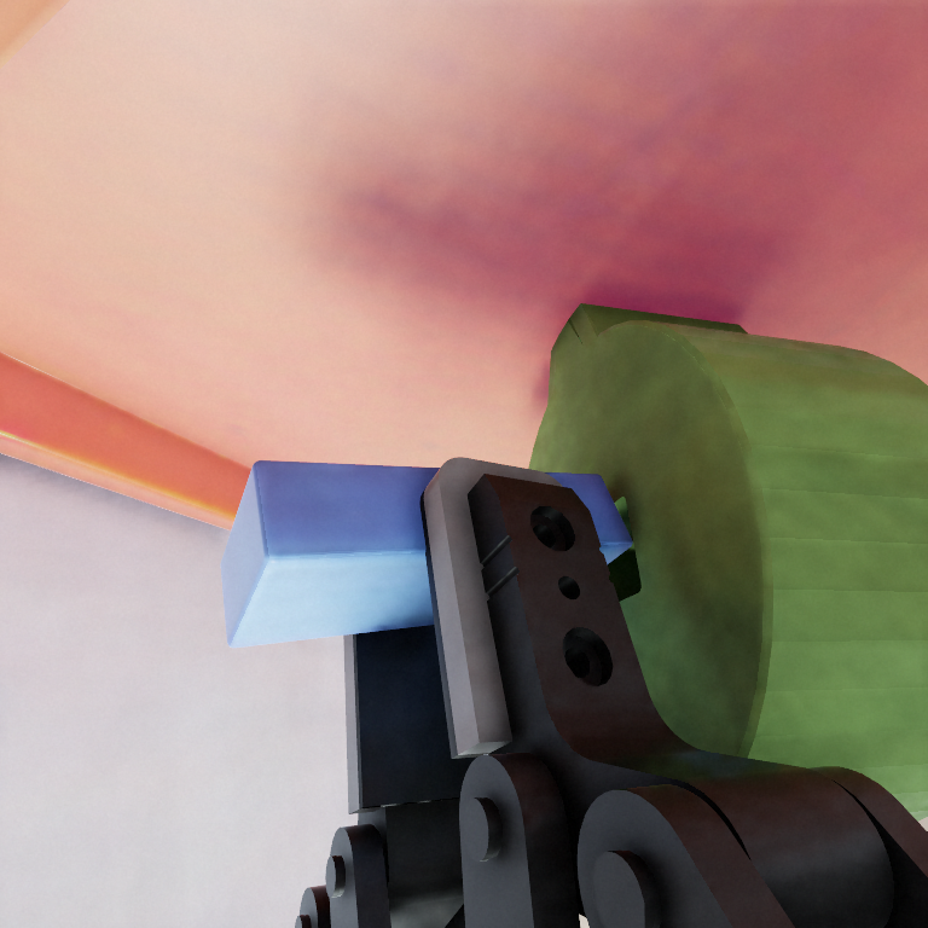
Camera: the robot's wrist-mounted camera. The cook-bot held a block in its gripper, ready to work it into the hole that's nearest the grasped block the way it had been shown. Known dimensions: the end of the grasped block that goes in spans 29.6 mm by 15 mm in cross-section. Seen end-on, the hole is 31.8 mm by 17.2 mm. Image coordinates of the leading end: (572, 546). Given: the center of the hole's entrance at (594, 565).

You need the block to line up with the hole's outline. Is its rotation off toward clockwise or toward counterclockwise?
It's off toward counterclockwise.
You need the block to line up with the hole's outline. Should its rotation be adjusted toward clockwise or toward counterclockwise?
It should be adjusted toward clockwise.
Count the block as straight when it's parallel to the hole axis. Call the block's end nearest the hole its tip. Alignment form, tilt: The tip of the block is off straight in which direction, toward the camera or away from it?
The tip is off straight by 18° away from the camera.
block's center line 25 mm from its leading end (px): (460, 551)
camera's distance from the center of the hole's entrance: 12.0 cm
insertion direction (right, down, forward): [0.97, 0.06, 0.23]
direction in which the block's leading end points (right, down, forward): [0.86, 0.04, 0.52]
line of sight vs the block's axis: 49 degrees
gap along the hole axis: 5 mm
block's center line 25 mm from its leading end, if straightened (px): (445, 541)
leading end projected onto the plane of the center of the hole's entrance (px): (594, 547)
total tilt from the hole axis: 18 degrees
